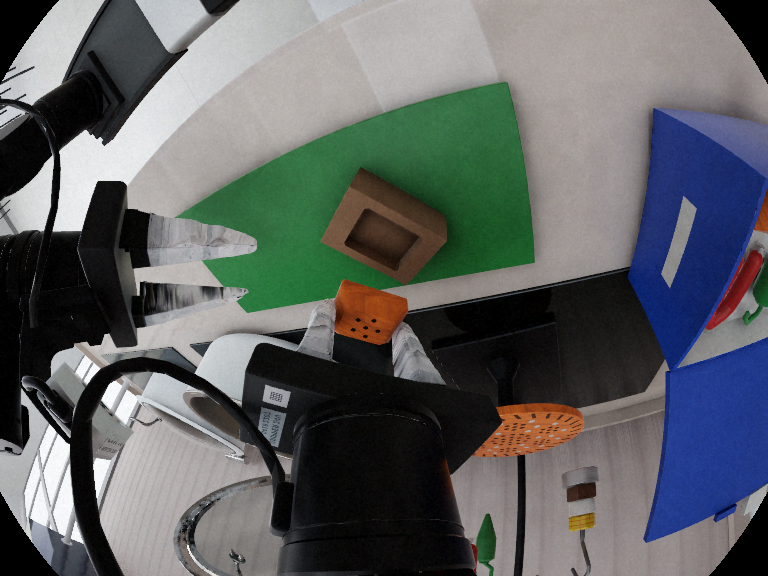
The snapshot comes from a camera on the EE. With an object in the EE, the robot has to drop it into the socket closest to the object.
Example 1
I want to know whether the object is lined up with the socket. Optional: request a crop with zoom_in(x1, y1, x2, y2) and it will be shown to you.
zoom_in(280, 140, 470, 330)
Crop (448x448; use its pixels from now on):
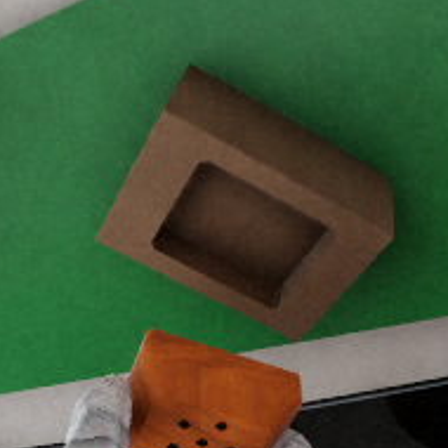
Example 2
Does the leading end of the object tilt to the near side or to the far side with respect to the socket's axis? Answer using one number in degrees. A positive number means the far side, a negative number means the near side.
8
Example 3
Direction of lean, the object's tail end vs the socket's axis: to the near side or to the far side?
Near side
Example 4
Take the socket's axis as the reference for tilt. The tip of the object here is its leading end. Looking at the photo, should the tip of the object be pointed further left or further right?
It should be pointed further right.
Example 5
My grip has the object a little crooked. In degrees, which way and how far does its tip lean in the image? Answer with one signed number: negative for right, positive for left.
7°
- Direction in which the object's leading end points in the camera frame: [0.00, -0.63, 0.78]
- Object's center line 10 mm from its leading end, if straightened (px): (198, 420)
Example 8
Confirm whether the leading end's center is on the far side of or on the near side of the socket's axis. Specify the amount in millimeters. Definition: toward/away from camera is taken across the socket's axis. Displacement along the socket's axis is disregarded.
Far side, 26.4 mm
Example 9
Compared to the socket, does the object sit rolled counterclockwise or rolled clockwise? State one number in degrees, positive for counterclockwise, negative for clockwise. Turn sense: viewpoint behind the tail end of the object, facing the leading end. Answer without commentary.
7
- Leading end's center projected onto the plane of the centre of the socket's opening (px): (227, 305)
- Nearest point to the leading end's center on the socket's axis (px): (219, 327)
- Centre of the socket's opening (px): (241, 239)
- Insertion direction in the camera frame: [0.15, -0.70, 0.70]
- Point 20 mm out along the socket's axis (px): (230, 283)
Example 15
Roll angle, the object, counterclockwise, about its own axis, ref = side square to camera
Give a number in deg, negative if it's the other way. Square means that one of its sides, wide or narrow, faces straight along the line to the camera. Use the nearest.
-17
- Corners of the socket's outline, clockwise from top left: (201, 157), (340, 234), (275, 311), (148, 246)
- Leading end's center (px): (205, 393)
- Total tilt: 10°
